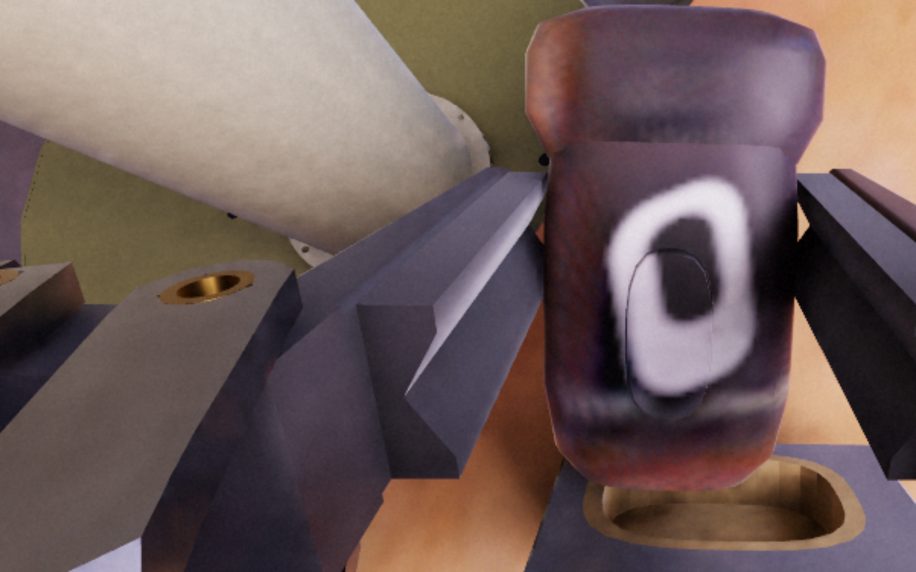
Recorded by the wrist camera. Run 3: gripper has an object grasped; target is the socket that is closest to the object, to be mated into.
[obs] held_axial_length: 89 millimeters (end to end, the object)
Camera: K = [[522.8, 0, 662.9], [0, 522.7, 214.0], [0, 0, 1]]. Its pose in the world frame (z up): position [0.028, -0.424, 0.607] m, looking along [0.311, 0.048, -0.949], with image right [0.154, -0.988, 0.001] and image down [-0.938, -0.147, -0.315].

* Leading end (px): [663, 470]
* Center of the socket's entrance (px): [720, 494]
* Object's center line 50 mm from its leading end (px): [670, 227]
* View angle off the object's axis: 58°
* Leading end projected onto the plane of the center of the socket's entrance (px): [663, 472]
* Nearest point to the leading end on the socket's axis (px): [720, 491]

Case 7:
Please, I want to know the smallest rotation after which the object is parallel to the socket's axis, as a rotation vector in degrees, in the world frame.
[0, 1, 0]

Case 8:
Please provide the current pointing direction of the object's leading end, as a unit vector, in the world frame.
[-0.90, -0.11, -0.41]

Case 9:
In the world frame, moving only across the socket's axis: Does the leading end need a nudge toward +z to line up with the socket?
Yes

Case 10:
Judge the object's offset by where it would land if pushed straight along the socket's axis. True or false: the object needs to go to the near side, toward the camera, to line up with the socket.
True

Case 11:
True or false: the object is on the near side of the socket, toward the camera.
False

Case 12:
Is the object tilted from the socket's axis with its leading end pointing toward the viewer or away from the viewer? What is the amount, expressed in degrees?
Away, 1°

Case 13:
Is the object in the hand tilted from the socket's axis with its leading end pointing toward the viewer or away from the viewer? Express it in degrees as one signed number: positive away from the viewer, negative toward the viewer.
+1

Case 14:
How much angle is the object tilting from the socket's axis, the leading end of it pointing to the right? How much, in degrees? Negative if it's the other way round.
-1
